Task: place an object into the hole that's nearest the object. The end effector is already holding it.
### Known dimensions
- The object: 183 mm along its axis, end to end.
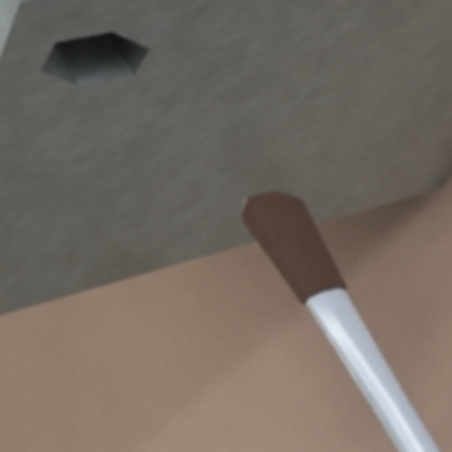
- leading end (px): (264, 195)
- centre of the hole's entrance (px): (96, 59)
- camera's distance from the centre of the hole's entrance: 15.5 cm
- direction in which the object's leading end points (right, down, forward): [-0.51, -0.84, 0.20]
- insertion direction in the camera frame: [-0.53, -0.80, 0.28]
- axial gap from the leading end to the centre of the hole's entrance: 15 mm
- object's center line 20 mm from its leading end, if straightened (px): (391, 389)
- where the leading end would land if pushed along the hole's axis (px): (173, 58)
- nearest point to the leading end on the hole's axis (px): (188, 203)

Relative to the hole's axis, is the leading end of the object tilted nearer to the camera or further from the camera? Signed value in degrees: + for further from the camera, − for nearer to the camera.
-5

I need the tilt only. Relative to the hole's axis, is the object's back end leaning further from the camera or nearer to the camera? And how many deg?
further, 5°

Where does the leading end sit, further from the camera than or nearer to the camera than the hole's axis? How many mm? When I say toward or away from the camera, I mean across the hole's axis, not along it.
further, 7 mm

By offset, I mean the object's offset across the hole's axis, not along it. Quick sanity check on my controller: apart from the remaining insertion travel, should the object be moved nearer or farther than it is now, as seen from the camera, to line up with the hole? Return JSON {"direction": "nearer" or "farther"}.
{"direction": "nearer"}

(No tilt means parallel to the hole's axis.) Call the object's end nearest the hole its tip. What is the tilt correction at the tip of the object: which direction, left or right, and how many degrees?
Left, 2°

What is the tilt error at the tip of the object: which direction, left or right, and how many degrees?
Right, 2°

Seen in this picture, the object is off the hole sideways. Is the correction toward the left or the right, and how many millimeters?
Toward the left, 5 mm
